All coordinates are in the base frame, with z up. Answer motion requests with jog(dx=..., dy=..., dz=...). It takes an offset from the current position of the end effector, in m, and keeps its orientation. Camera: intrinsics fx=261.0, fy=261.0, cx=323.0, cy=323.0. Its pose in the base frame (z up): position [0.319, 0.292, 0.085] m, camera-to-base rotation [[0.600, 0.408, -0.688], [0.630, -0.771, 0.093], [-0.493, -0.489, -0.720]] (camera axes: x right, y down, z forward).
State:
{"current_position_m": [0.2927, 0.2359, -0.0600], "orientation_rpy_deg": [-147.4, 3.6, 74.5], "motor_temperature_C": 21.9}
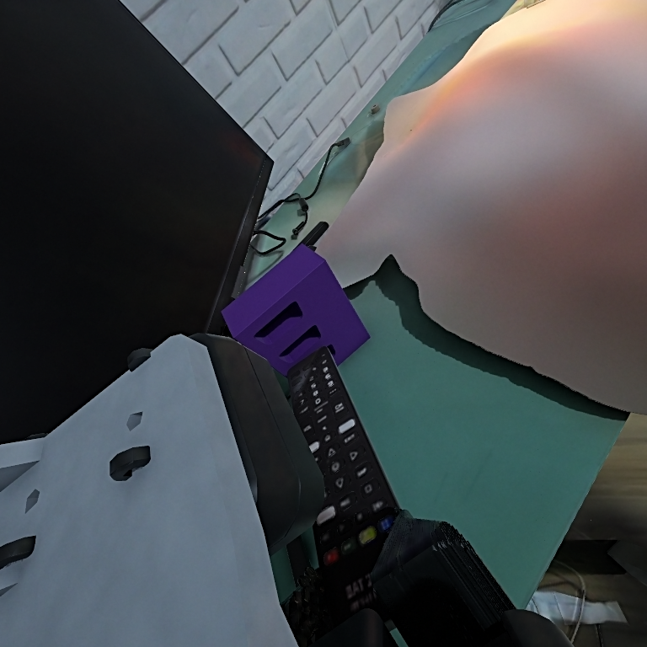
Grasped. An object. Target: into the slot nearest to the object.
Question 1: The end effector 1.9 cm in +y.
jog(dx=0.0000, dy=0.0190, dz=0.0000)
